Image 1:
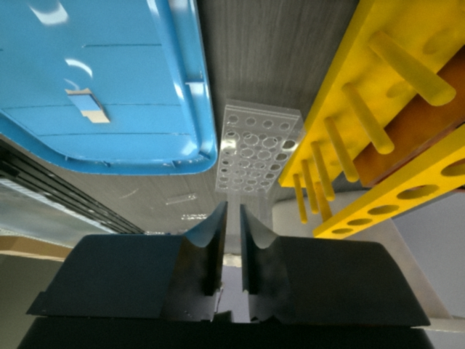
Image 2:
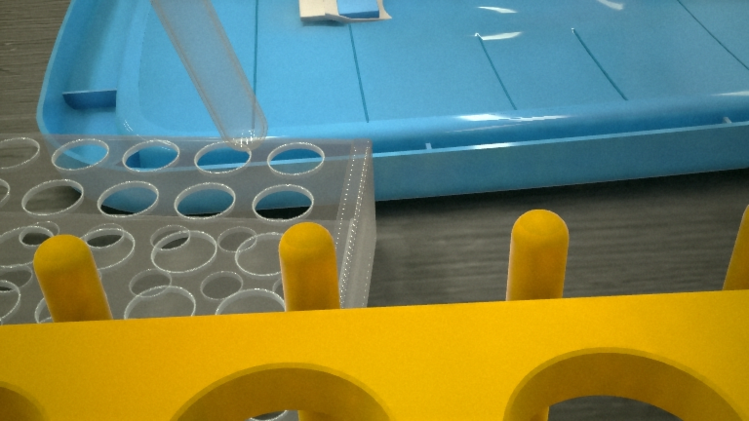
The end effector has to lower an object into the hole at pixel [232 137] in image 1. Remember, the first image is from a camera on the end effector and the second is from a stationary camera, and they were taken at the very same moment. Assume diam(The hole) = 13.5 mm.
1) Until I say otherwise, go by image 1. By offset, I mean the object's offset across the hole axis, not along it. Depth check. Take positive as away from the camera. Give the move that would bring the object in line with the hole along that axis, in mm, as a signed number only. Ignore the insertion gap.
-9.8
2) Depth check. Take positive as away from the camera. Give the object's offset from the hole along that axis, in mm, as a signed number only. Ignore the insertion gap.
+9.8
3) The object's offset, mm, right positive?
2.9 mm
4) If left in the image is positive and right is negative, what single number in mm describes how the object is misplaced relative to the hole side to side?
-2.9 mm
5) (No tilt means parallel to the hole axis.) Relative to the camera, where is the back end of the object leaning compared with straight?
Away from the camera
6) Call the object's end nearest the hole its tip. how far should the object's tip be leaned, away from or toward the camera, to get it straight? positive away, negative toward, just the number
+16°
